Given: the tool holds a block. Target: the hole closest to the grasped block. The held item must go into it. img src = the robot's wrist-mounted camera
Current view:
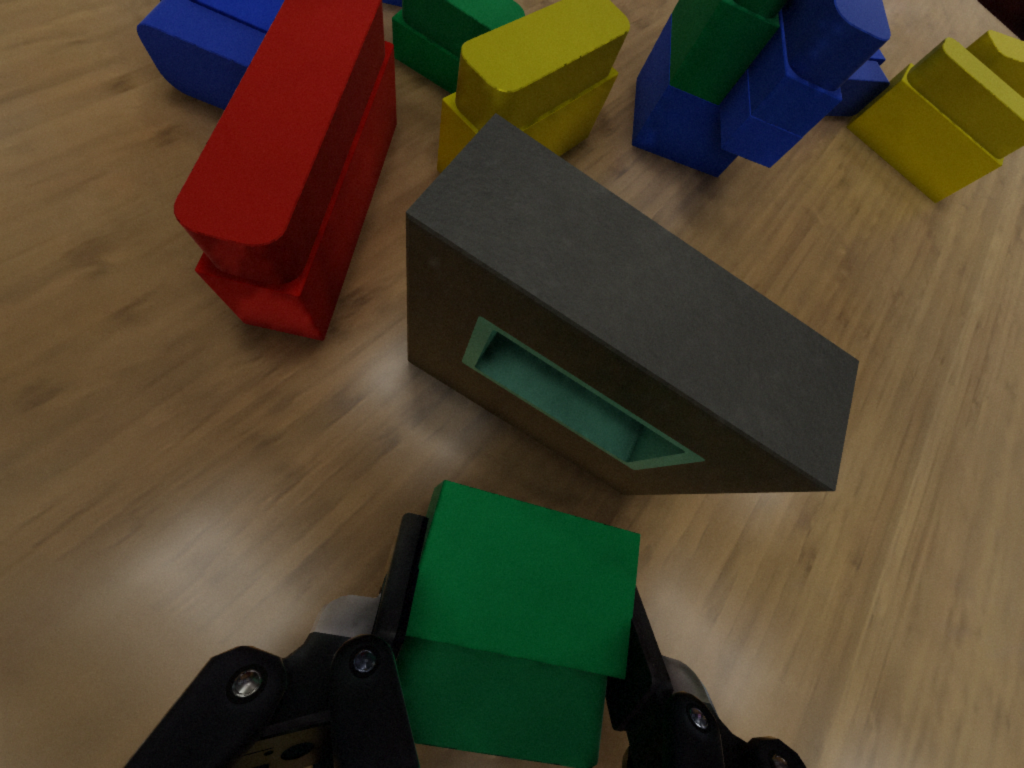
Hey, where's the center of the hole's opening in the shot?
[569, 405]
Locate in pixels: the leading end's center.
[531, 509]
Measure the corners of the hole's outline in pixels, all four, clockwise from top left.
[493, 328], [686, 452], [626, 462], [474, 367]
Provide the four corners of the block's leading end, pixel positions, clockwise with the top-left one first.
[434, 487], [444, 479], [642, 534], [594, 531]
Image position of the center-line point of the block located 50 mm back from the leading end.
[494, 690]
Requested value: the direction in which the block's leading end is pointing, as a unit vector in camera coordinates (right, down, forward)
[0.23, -0.90, 0.38]
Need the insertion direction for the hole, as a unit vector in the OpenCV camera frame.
[0.47, -0.80, 0.37]
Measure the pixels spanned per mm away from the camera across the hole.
1.2
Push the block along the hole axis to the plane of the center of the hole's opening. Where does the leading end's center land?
[570, 430]
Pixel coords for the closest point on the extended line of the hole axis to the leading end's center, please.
[523, 494]
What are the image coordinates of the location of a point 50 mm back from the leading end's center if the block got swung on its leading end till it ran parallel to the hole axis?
[450, 671]
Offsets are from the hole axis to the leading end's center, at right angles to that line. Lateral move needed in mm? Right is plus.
-4.1 mm
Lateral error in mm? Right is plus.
4.1 mm
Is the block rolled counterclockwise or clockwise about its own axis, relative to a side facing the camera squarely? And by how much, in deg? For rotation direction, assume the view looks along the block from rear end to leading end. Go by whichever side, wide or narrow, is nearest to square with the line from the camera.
Clockwise, 18 degrees
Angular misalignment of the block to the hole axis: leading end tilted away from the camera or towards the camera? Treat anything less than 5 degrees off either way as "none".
none
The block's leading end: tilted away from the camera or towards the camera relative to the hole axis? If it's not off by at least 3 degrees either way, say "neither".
neither
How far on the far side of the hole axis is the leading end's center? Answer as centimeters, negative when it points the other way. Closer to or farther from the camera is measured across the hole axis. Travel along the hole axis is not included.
2.02
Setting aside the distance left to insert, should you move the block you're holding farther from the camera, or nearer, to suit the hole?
Nearer
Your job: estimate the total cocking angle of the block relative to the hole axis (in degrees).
15 degrees
